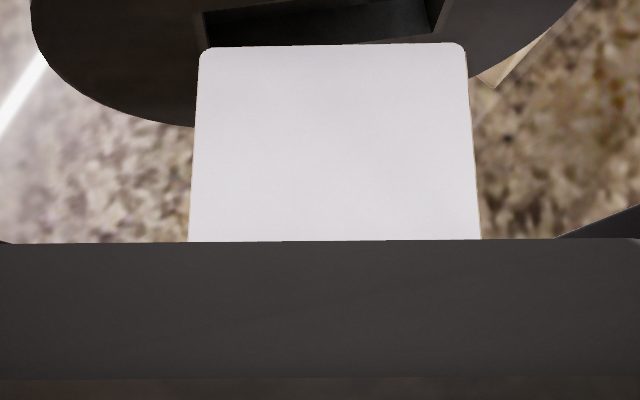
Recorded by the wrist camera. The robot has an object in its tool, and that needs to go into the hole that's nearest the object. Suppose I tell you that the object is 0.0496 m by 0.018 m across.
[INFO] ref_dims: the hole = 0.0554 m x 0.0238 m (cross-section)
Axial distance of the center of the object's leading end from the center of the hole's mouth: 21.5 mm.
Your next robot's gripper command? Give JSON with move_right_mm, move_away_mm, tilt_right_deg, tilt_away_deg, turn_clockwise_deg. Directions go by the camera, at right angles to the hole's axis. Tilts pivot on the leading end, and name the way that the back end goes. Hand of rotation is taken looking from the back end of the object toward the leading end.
{"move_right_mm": 0.4, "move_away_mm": 21.0, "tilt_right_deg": 9, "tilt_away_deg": 7, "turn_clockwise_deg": 4}
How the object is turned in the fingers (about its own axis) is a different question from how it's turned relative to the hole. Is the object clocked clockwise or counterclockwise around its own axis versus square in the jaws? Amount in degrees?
0°
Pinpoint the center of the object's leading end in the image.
(332, 69)
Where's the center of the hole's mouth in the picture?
(325, 23)
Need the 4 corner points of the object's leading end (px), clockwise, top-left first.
(201, 46), (463, 41), (451, 90), (216, 94)
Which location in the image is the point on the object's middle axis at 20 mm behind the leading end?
(333, 161)
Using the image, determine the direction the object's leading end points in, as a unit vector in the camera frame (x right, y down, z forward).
[0.00, -0.93, 0.37]
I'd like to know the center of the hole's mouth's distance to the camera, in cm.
18.2 cm
